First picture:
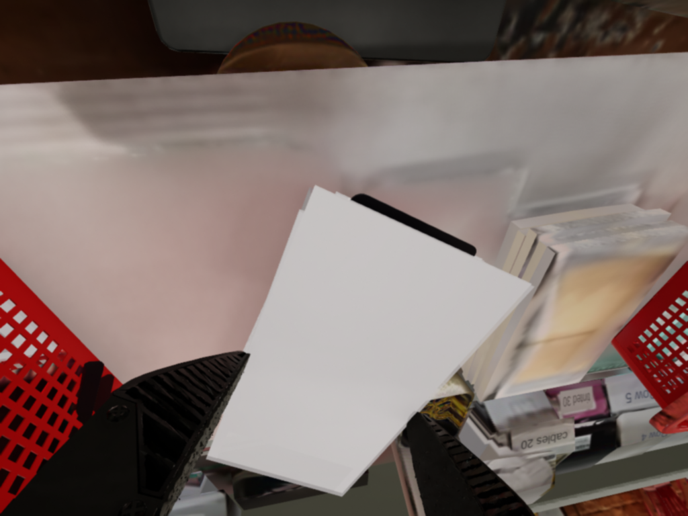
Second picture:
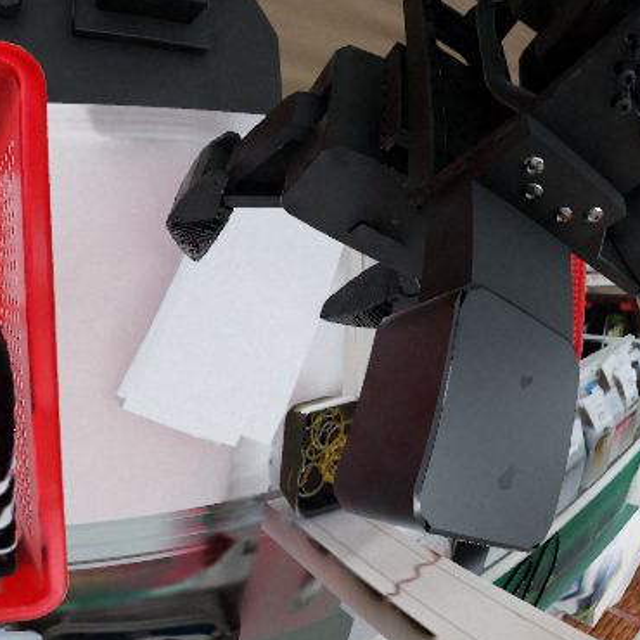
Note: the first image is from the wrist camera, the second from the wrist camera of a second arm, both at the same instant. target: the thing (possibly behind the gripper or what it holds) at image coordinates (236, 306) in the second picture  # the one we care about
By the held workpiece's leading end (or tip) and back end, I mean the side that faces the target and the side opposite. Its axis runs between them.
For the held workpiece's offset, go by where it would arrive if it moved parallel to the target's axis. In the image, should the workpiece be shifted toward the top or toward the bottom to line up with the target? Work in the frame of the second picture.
Toward the bottom
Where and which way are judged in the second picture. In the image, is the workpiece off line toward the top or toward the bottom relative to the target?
Toward the top
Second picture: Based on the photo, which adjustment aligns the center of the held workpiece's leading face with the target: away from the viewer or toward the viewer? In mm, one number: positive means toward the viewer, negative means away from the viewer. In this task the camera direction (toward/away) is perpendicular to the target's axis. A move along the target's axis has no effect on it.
0.5
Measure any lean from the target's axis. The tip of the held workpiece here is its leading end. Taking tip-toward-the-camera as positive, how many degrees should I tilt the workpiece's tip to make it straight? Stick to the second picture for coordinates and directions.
12.4 degrees
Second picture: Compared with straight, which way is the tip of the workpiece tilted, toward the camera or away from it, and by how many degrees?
Away from the camera, 12.4°
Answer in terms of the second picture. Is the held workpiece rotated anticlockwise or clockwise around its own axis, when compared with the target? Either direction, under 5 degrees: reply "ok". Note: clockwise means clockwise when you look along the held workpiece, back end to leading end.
ok
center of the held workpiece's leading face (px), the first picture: (333, 388)
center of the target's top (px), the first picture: (323, 360)
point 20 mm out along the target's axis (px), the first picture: (327, 392)
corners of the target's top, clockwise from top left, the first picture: (299, 210), (470, 264), (335, 431), (218, 429)
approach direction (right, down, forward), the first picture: [-0.16, -0.58, 0.80]
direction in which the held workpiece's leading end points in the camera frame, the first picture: [0.04, -0.45, 0.89]
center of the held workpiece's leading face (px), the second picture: (261, 284)
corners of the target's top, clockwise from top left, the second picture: (228, 156), (327, 214), (235, 447), (122, 409)
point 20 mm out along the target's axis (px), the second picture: (251, 309)
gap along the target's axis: 26.8 mm
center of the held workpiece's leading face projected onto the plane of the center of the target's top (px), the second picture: (240, 282)
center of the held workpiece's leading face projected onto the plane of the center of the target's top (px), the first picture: (327, 343)
